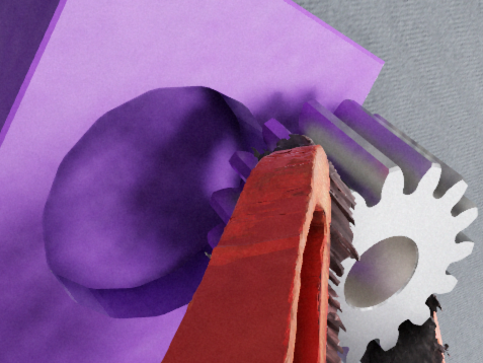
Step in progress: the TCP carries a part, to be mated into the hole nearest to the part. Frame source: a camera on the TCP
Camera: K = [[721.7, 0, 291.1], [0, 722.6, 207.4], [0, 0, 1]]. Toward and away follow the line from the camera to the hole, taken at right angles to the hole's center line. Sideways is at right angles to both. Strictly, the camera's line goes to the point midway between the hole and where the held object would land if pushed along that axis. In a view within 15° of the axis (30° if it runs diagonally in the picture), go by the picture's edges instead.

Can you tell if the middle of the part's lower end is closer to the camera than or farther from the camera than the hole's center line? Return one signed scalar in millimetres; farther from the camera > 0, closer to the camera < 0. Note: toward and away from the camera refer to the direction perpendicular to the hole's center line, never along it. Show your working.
Leading end at (305, 197), hole at (169, 208)
Gap along the axis ≈ 5.9 mm
Pushed straight in, it lands at (288, 185)
Its miss has a component of 78.7 px farther from the camera
Scale that way ≈ 3.93 px/mm
Offset = 78.7 / 3.93 = 20.0 mm
Answer: 20.0
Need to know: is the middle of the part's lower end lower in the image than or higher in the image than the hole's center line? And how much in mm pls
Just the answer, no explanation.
17.3 mm higher
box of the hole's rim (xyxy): [42, 86, 274, 318]
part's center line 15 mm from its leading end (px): (347, 239)
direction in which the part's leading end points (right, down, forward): [-0.49, -0.52, 0.70]
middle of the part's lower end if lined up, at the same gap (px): (185, 223)
